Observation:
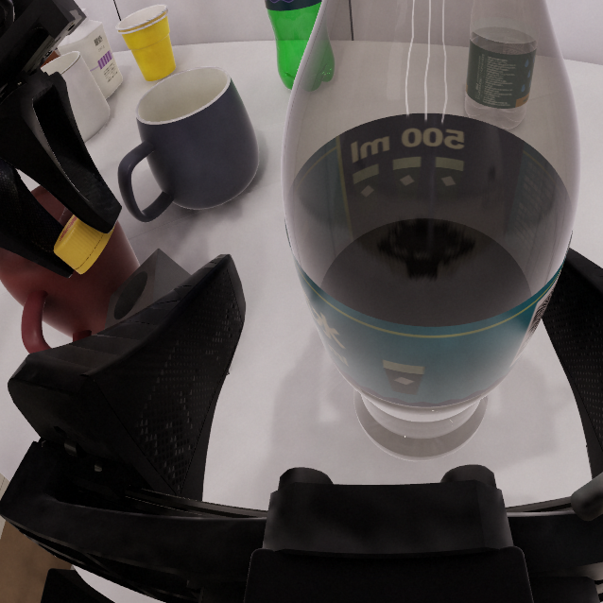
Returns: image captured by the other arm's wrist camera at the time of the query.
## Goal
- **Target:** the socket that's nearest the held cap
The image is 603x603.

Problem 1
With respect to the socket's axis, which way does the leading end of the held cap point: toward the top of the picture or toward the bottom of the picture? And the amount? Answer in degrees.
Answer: Up, 2 degrees
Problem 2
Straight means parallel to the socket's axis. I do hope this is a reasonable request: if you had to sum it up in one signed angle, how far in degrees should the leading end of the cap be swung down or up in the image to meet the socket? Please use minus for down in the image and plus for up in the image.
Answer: -2°
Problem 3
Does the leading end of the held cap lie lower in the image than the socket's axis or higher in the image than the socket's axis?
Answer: Higher
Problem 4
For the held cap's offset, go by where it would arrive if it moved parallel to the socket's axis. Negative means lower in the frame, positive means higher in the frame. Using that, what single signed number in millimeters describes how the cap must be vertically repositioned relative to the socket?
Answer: -8 mm
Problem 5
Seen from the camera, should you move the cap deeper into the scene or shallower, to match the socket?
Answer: Deeper
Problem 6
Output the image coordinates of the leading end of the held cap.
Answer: (96, 247)
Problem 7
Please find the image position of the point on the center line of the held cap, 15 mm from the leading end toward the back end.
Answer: (73, 228)
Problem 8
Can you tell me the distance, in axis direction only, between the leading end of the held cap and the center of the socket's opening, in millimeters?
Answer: 35 mm
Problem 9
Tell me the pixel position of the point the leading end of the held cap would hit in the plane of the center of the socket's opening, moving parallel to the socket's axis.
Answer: (148, 289)
